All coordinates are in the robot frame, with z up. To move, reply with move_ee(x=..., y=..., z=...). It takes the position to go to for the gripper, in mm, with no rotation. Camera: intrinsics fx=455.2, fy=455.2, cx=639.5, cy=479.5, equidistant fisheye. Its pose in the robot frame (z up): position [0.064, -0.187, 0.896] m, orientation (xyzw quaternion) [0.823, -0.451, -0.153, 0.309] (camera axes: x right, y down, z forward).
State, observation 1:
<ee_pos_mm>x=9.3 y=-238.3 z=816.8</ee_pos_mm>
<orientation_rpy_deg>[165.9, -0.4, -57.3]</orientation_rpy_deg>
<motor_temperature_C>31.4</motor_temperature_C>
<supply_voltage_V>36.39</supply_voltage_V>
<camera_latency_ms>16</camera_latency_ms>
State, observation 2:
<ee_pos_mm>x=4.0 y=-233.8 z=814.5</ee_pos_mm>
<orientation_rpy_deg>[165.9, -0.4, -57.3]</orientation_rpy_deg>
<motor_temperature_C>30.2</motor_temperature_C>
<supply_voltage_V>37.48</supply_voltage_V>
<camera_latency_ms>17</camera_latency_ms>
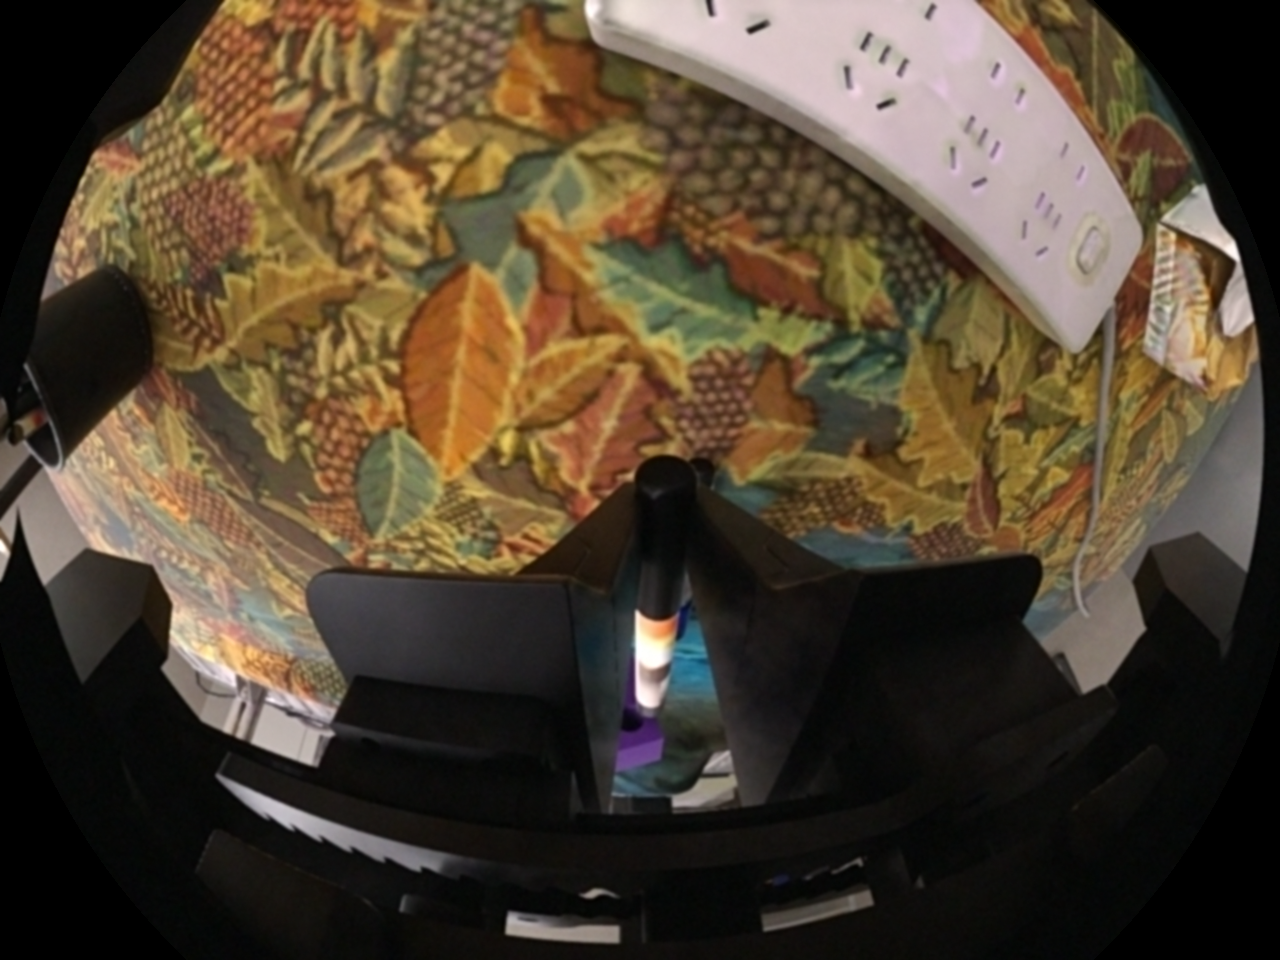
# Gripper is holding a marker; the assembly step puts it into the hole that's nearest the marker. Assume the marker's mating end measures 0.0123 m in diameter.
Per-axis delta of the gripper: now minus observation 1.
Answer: x=-5.3 y=4.5 z=-2.3
